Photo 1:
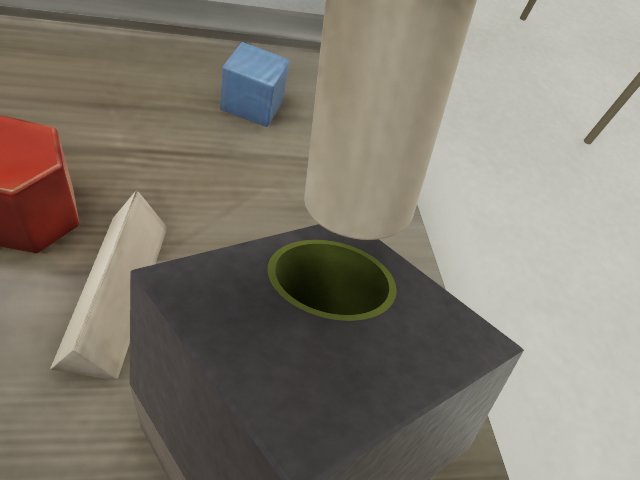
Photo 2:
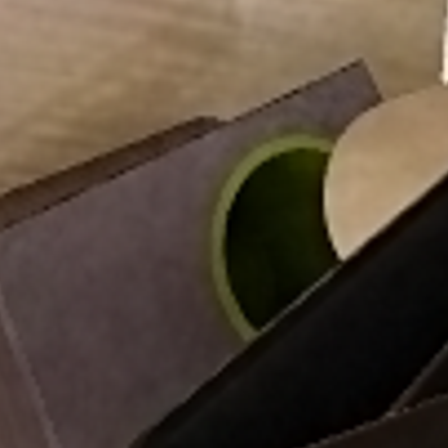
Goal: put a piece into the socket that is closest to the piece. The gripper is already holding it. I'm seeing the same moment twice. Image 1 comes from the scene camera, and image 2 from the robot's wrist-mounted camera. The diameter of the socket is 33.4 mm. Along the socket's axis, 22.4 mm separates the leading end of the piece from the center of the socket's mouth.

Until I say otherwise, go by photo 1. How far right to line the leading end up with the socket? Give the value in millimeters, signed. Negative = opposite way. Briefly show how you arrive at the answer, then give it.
Leading end at (358, 204), socket at (332, 276)
Gap along the axis ≈ 22.4 mm
Pushed straight in, it lands at (340, 270)
Its miss has a component of 6.2 px right
Scale that way ≈ 3.47 px/mm
Offset = 6.2 / 3.47 = 1.8 mm
=> -1.8
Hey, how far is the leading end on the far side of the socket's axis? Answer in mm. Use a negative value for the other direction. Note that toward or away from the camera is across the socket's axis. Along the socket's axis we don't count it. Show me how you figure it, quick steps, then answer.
Photo 1: leading end at (358, 204), socket at (332, 276)
Photo 2: leading end at (406, 197), socket at (312, 247)
Let g be the gap along the axis, d the offset away from photo 1's camera, and s the offset to the right in photo 1
s ≈ 1.8 mm
In photo 1 it looks 20.5 mm out along the axis: 0.82 g + 0.57 d = 20.5
In photo 2 it looks -1.6 mm across the axis (down is positive): -0.76 d + 0.65 s = -1.6
Solving: g = 22.5 mm, d = 3.6 mm
=> 3.6
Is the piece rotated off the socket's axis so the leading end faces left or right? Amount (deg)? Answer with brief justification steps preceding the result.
Leading end at (358, 204)
50 mm back along its center line: (396, 13)
If it were straight, that would be at (412, 6)
The difference has a component of 13.9 px left
At about 4.72 px/mm, that's 13.9 / 4.72 = 2.9 mm
Its back end leans asin(2.9 / 50) = 3° that way, so its leading end points right
=> Right, 3°
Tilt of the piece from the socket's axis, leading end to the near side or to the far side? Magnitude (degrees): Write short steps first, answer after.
If it were straight, the piece would be seen about 63° from end-on
It's seen about 52° from end-on
Its back end leans 63 - 52 = 11° to the near side, so its leading end points to the far side
=> Far side, 11°
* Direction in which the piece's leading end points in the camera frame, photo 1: [-0.10, 0.74, 0.67]
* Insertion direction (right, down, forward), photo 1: [-0.20, 0.83, 0.52]
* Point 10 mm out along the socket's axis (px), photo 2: (346, 233)
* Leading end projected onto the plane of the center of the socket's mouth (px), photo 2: (326, 230)
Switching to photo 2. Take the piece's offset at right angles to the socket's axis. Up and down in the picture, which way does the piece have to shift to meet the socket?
Down
